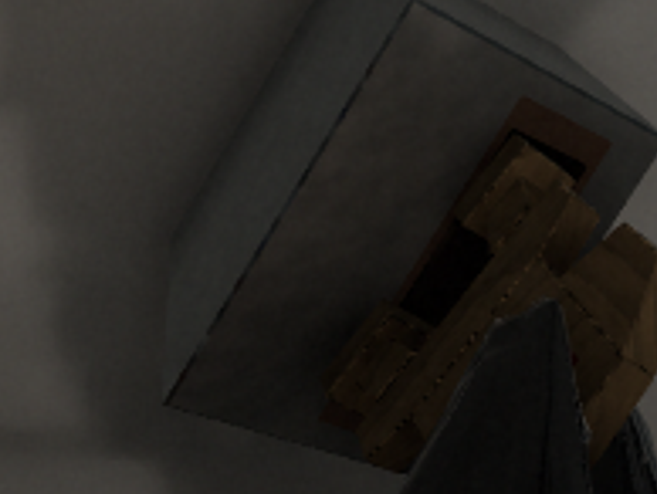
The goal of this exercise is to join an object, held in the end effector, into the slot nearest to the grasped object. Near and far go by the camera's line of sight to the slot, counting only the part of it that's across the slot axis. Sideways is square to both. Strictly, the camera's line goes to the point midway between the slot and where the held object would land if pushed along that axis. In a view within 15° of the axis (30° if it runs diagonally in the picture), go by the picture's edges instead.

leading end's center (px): (443, 270)
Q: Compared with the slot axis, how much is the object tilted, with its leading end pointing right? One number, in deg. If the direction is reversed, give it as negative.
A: -4
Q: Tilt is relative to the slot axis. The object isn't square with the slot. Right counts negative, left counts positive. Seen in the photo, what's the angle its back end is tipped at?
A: -4°
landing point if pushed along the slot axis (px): (438, 258)
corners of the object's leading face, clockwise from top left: (514, 131), (562, 168), (374, 405), (318, 377)
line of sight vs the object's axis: 35 deg
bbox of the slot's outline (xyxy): [342, 126, 588, 422]
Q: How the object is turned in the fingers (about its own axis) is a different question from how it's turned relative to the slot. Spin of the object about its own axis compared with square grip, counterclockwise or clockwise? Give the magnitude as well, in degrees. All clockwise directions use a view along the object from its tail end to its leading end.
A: 1 deg counterclockwise
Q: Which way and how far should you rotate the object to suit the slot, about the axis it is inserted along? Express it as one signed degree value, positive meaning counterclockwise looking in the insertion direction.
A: +9°
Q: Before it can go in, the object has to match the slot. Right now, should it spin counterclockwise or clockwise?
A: counterclockwise
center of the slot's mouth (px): (466, 280)
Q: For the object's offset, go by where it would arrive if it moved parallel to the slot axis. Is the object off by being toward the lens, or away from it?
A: Toward the lens, 6.0 mm.
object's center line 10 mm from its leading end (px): (465, 305)
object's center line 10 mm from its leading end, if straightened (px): (461, 307)
